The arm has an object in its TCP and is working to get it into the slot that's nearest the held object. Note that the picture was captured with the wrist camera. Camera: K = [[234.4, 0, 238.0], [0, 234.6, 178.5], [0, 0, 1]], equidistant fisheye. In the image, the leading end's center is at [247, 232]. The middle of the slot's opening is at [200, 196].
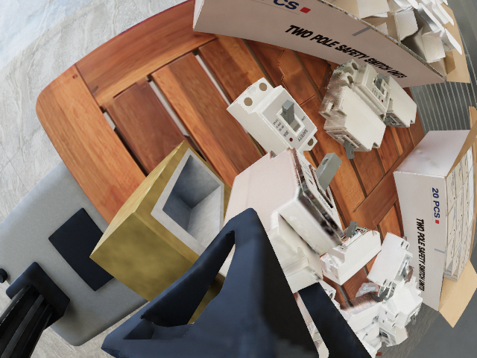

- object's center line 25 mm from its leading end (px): [282, 210]
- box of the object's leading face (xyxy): [213, 178, 266, 303]
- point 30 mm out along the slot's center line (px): [238, 165]

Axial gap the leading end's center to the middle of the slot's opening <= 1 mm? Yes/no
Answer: no
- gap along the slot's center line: 11.8 mm
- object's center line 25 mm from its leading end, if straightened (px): [282, 207]
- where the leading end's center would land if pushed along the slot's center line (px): [232, 242]
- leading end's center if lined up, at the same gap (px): [214, 184]

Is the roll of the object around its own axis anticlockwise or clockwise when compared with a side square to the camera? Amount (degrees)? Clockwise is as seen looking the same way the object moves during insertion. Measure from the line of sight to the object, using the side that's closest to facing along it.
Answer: 33° anticlockwise

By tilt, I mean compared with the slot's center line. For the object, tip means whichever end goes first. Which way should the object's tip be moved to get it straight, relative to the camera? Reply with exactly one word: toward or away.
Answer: toward

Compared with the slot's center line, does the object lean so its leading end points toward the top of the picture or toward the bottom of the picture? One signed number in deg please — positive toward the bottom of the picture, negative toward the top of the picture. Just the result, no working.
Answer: -2

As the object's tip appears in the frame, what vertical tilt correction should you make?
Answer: Tip tilted down

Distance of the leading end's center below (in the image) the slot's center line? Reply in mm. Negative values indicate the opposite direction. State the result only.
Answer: 33.8

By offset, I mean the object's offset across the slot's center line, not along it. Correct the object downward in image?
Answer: No

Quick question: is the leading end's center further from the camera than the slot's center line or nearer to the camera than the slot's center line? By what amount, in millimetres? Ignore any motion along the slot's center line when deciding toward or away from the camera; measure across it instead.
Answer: 4.3 mm nearer

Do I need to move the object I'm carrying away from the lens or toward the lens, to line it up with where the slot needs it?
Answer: I need to move it away from the lens.

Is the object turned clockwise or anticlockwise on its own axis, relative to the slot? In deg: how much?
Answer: 1° clockwise
